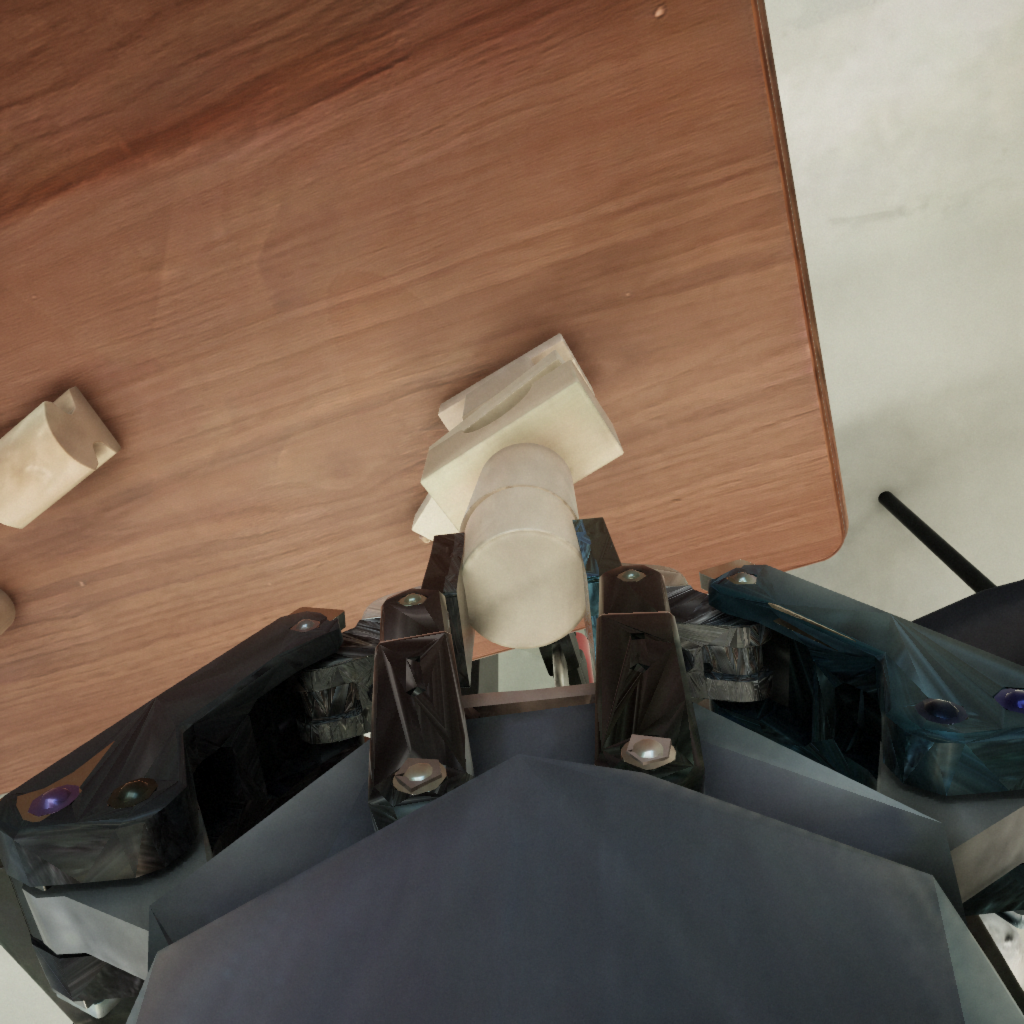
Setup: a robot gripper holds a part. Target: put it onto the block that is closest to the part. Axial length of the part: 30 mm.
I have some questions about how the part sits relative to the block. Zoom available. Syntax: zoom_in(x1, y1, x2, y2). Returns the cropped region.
zoom_in(420, 420, 630, 630)
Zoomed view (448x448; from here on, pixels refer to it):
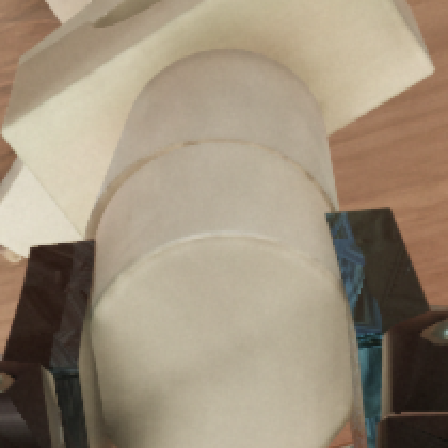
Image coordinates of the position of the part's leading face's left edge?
[93, 263]
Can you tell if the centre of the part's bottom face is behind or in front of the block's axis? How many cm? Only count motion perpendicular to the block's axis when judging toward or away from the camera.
In front, 0.18 cm
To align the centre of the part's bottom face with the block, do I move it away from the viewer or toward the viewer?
Away
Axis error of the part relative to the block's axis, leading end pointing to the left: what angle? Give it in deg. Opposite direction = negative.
0
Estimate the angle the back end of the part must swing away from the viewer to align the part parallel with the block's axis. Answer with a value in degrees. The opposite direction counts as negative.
6
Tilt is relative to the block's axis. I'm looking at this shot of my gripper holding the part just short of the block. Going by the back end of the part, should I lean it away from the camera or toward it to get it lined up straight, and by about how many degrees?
Away from the camera, 6°
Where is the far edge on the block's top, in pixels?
[219, 373]
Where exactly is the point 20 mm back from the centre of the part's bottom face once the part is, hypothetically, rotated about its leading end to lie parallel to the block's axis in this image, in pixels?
[220, 343]
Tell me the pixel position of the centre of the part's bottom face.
[216, 256]
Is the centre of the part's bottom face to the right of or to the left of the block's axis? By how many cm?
Right, 0.03 cm
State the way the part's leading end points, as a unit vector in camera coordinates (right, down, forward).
[-0.02, -0.33, 0.94]
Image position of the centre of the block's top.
[213, 260]
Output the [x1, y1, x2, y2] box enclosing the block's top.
[82, 140, 345, 372]
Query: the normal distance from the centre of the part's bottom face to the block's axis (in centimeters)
0.18 cm
